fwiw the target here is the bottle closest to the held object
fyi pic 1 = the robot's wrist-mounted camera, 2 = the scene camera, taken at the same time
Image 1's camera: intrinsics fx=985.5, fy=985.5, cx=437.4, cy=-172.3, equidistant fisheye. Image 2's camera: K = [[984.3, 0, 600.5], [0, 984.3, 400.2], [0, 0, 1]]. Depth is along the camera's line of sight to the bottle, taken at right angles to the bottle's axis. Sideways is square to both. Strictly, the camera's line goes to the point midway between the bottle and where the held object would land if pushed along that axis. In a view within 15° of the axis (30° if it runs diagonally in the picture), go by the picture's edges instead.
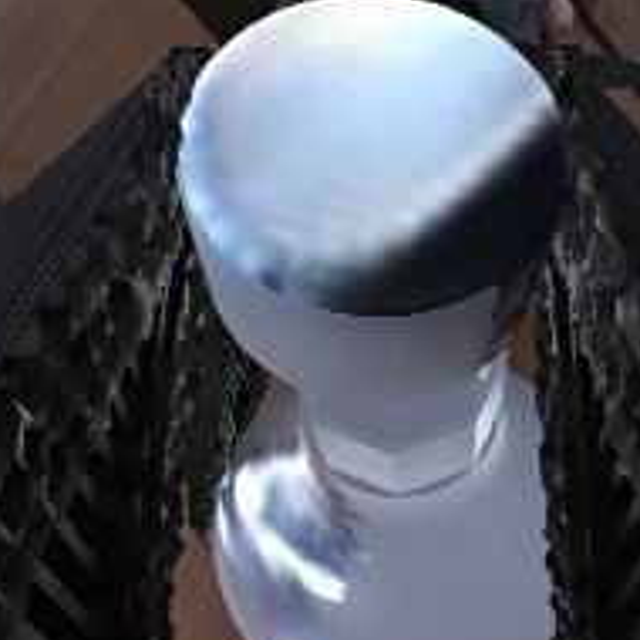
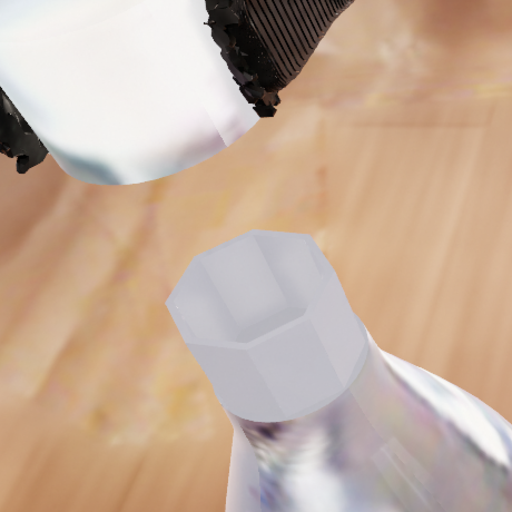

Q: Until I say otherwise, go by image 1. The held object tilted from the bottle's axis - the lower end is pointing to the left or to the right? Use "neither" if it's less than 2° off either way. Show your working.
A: Lower end at (370, 252)
20 mm back along its center line: (370, 149)
If it were straight, that would be at (353, 144)
The difference has a component of 15.5 px to the right
At about 11.27 px/mm, that's 15.5 / 11.27 = 1.4 mm
Its upper end leans asin(1.4 / 20) = 4° that way, so its lower end points to the left
So: left
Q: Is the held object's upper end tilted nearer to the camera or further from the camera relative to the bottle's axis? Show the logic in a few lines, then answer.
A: If it were straight, the held object would be seen about 30° from end-on
It's seen about 28° from end-on
Its upper end leans 30 - 28 = 2° nearer to the camera, so its lower end points further from the camera
So: nearer
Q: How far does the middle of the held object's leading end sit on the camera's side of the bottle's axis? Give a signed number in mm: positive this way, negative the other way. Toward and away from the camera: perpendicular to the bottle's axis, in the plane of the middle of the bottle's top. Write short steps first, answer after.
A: Image 1: lower end at (370, 252), bottle at (391, 351)
Image 2: lower end at (169, 114), bottle at (251, 286)
Let g be the gap along the axis, d the offset away from image 1's camera, and s the offset to the right in image 1
s ≈ -0.5 mm
In image 1 it looks 10.8 mm out along the axis: 0.4 g + 0.92 d = 10.8
In image 2 it looks 27.9 mm out along the axis: 0.76 g - 0.64 d + 0.12 s = 27.9
Solving: g = 34.2 mm, d = -3.1 mm
So: 3.1
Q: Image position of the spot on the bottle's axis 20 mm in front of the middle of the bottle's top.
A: (381, 285)
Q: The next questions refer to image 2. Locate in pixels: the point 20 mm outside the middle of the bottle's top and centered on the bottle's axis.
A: (205, 199)
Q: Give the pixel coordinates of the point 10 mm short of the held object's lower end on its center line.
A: (134, 55)
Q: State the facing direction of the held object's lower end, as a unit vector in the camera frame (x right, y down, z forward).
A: [0.16, 0.61, 0.78]
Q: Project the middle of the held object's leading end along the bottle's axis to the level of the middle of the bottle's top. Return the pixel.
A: (252, 273)
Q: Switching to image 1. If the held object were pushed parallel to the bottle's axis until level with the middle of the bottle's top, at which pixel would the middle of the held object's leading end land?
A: (391, 373)
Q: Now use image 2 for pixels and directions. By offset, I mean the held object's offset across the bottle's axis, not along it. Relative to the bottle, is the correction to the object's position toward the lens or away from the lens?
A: Toward the lens
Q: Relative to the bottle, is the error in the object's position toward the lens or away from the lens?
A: Away from the lens
